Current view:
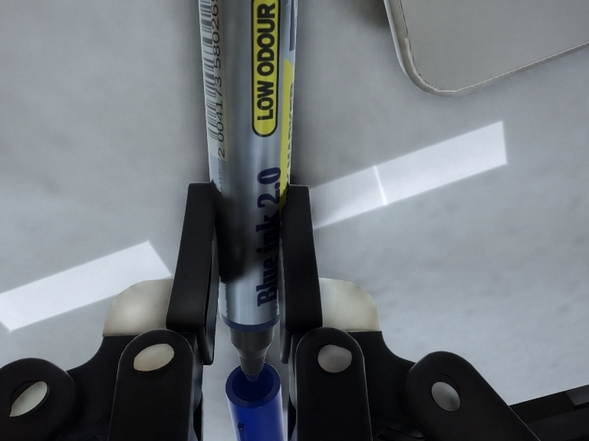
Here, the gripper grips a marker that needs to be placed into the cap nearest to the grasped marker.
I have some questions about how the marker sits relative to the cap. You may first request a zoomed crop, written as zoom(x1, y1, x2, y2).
zoom(190, 320, 290, 420)
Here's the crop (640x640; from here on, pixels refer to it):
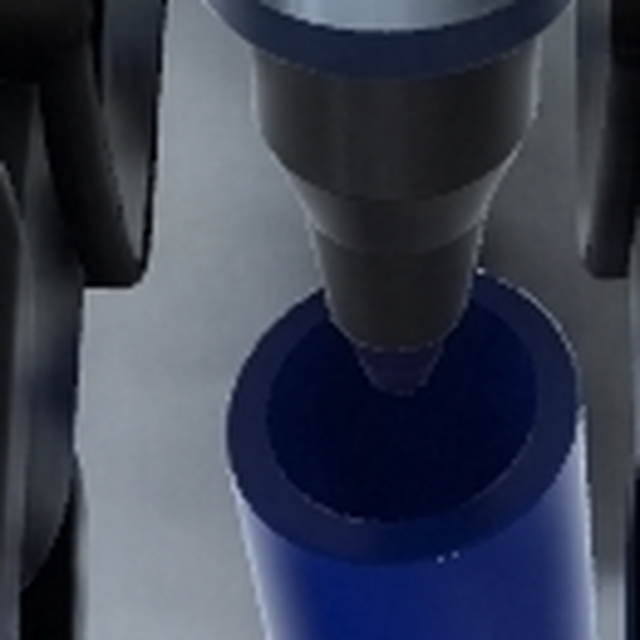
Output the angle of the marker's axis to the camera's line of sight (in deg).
37.6
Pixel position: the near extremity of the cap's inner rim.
(419,520)
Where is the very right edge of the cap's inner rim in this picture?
(537,376)
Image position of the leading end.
(398,386)
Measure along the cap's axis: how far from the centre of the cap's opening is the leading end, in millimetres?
1.0 mm
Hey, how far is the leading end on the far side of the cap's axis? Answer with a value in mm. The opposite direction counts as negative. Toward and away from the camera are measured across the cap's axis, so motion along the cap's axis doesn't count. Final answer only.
0.2
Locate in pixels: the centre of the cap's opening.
(402,401)
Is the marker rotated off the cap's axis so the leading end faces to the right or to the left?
left
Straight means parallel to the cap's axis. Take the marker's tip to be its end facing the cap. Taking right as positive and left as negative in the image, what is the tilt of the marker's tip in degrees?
-4.7°
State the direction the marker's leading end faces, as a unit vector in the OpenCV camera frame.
[-0.05, 0.85, 0.53]
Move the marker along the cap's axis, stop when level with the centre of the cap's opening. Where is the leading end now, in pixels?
(400,398)
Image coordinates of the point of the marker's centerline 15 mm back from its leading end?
(396,180)
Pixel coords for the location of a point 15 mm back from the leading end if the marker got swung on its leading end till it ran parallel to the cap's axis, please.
(370,183)
